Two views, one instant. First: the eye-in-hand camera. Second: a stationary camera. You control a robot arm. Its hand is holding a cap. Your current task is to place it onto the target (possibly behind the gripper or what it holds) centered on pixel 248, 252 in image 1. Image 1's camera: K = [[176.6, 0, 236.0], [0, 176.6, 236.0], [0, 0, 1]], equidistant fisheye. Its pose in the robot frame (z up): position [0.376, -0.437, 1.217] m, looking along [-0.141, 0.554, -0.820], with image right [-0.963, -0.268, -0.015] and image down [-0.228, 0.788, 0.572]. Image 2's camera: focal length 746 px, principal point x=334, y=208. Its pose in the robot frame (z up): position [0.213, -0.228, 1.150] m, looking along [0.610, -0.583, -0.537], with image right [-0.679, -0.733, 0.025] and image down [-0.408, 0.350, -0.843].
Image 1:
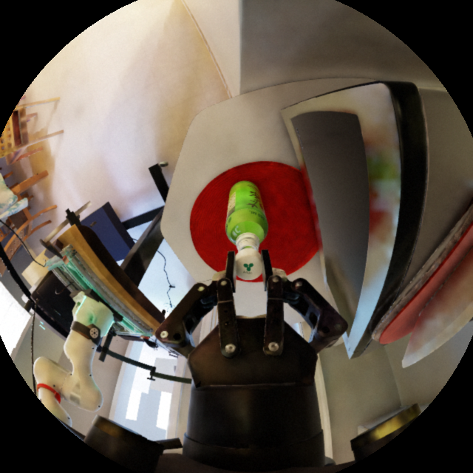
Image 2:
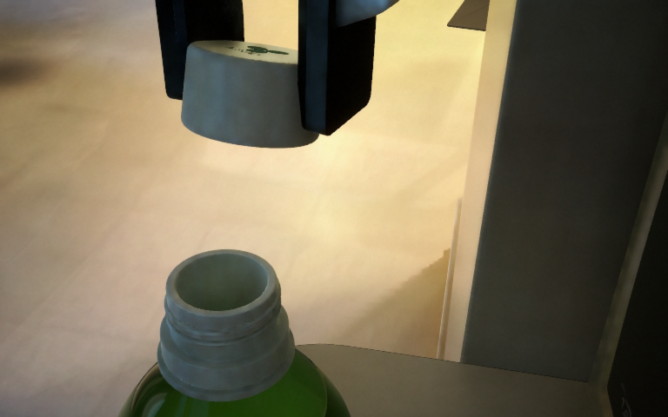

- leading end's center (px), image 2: x=250, y=131
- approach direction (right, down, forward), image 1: [0.02, -0.57, 0.82]
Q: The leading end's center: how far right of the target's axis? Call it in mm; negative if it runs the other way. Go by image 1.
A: 0
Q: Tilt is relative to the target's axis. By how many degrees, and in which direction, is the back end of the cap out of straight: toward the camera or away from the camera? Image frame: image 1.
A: 15°, toward the camera
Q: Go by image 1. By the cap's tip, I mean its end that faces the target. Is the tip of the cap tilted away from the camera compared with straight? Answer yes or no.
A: yes
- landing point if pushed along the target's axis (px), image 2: x=255, y=246
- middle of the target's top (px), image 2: x=221, y=280
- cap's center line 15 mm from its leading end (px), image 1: x=248, y=267
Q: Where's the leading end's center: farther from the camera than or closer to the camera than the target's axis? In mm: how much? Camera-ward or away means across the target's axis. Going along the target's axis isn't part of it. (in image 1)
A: closer, 15 mm
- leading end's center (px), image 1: x=248, y=260
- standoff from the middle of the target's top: 31 mm
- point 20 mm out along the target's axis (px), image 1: x=248, y=263
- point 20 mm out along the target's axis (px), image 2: x=216, y=205
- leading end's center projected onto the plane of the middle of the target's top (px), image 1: x=247, y=243
